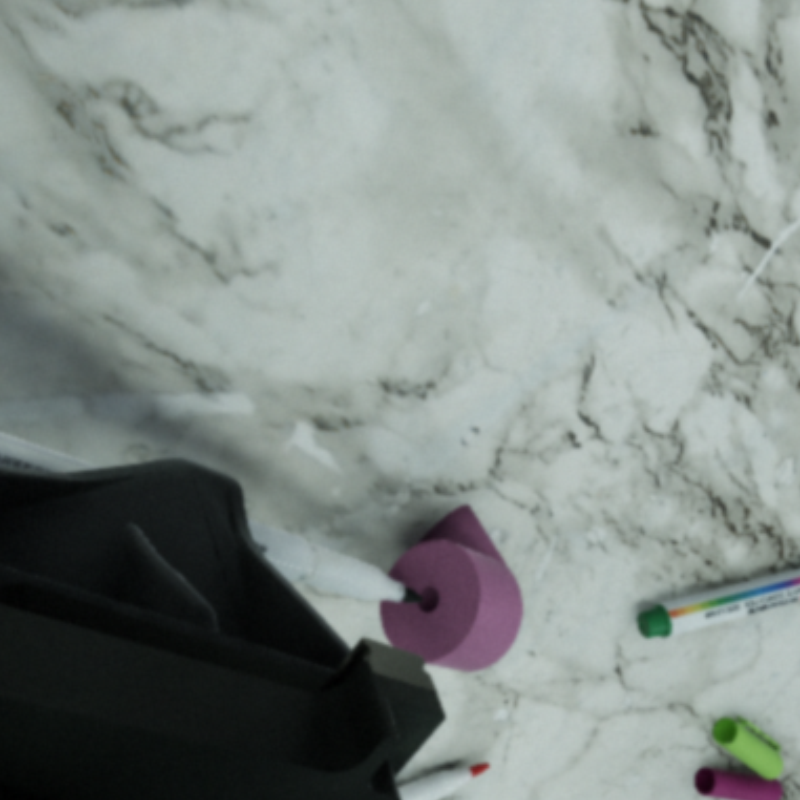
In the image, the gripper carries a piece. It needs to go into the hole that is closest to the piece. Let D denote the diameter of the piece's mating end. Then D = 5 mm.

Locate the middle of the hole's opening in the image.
[428, 599]
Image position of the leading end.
[421, 599]
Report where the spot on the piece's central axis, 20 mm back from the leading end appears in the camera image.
[355, 578]
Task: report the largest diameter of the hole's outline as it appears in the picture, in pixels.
26 px
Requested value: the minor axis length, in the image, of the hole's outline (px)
21 px
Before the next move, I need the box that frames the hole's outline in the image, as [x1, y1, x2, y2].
[418, 586, 439, 612]
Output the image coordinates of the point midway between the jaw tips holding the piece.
[132, 492]
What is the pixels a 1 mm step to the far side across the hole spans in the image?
3.3
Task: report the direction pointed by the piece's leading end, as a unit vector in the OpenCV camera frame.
[0.70, 0.34, 0.63]
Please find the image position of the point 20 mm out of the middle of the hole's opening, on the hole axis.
[378, 584]
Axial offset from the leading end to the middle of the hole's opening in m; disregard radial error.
0.0027 m
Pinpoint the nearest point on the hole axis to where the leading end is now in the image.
[422, 597]
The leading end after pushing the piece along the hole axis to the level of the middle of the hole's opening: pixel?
[427, 601]
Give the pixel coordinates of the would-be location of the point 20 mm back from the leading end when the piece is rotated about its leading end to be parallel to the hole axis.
[369, 584]
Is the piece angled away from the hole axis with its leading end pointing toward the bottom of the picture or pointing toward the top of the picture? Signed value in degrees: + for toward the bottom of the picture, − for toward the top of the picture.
+1
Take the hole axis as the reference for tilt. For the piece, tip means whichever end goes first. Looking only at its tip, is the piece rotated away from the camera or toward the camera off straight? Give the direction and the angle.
Toward the camera, 14°
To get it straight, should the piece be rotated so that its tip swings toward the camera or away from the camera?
Away from the camera
